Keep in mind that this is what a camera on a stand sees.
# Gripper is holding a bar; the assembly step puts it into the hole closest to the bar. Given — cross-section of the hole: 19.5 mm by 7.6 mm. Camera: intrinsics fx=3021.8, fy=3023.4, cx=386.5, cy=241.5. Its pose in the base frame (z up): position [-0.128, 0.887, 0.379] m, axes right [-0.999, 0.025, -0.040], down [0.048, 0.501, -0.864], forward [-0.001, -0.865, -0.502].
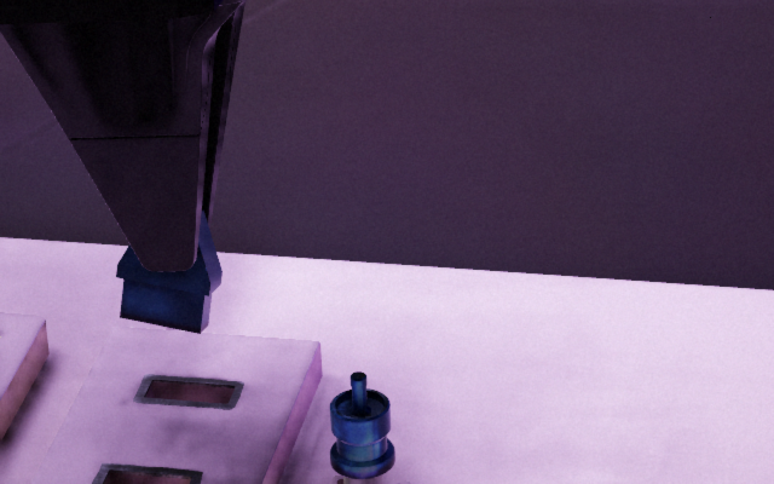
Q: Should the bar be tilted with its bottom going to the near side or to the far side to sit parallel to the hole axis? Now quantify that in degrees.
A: Far side, 11°
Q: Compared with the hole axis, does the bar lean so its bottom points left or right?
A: Left
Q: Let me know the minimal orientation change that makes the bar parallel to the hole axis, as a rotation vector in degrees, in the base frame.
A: [-12, 10, 0]
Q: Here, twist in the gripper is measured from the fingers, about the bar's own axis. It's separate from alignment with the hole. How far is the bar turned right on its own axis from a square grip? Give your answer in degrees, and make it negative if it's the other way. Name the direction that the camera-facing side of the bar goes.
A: -6
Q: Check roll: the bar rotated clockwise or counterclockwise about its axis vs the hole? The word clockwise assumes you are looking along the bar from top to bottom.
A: Clockwise
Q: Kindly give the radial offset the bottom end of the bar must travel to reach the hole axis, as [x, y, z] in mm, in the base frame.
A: [-4.3, 0.1, 0.0]
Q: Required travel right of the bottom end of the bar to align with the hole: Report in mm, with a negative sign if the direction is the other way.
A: 4.3
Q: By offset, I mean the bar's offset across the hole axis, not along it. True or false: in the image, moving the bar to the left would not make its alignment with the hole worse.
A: False
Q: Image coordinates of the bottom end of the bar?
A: (164, 321)
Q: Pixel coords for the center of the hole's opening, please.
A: (189, 391)
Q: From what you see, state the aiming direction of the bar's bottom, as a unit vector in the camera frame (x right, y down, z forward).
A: [-0.13, 0.94, 0.30]
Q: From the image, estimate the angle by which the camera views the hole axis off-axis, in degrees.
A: 57°
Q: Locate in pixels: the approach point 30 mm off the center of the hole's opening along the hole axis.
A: (179, 275)
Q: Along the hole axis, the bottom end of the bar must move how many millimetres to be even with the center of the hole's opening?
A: 18.5 mm
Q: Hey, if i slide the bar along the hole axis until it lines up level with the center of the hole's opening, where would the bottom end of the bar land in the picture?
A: (170, 392)
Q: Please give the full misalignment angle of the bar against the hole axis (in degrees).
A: 16°
